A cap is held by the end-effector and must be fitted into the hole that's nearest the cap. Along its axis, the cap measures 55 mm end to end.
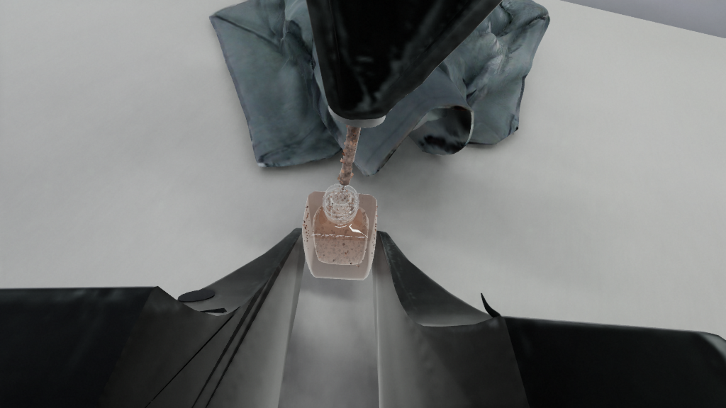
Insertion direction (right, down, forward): [-0.07, 0.57, 0.82]
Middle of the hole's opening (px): x=340, y=195
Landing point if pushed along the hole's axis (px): x=342, y=194
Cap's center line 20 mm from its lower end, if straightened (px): x=344, y=135
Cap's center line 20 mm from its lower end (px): x=352, y=128
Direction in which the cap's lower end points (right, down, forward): [-0.17, 0.69, 0.70]
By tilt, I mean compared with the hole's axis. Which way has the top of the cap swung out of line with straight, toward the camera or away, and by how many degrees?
Away from the camera, 9.4°
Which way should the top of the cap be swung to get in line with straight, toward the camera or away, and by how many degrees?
Toward the camera, 9.4°
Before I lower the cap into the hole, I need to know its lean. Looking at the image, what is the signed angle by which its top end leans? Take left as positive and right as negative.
-5.8°
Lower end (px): x=343, y=183
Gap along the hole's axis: 6 mm
